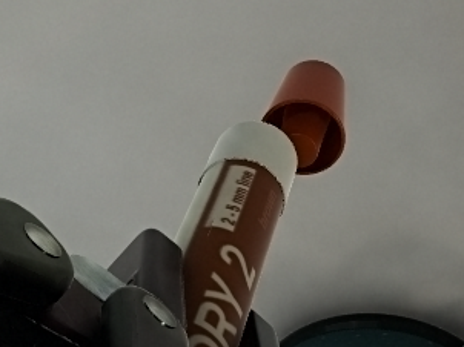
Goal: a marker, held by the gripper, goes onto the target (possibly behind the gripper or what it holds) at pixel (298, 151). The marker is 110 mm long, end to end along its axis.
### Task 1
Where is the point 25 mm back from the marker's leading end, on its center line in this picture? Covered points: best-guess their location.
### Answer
x=232, y=219
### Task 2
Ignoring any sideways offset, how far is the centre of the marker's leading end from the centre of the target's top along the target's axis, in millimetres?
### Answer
4.1 mm
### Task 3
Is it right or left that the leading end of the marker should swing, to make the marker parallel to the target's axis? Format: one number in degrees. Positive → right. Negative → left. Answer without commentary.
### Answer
-2
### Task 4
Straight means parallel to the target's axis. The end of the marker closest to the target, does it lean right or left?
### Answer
It leans right.
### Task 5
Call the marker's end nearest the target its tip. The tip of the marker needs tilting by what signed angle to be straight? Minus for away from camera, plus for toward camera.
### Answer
+2°
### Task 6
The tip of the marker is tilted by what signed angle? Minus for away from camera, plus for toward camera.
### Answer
-2°
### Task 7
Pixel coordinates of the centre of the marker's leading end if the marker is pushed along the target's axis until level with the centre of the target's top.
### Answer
x=259, y=146
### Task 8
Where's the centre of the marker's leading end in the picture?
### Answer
x=256, y=156
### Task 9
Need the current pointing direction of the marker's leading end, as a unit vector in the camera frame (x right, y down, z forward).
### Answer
[0.24, -0.56, 0.79]
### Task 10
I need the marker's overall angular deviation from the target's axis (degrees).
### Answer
3
